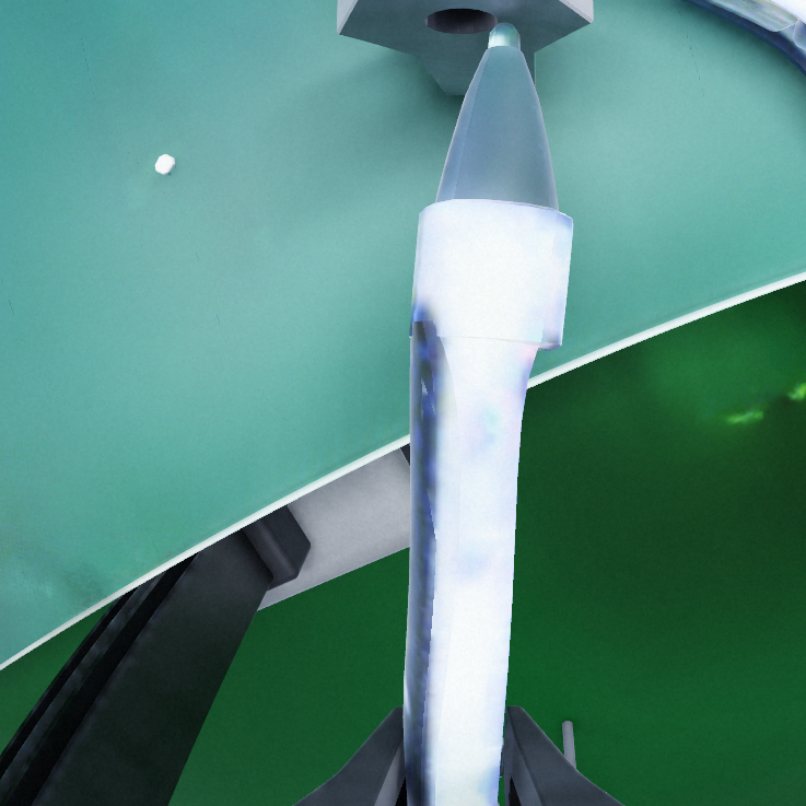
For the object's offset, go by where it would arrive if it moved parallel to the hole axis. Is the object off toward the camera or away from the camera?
toward the camera
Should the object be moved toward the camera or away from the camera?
away from the camera
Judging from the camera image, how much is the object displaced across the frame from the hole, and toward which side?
6.5 mm toward the right
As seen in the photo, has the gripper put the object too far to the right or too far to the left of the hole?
It has put it too far to the right.
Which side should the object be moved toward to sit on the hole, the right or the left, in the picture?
left
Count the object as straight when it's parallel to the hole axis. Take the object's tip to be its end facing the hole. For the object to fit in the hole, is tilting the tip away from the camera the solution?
No
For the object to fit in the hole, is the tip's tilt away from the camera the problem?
Yes
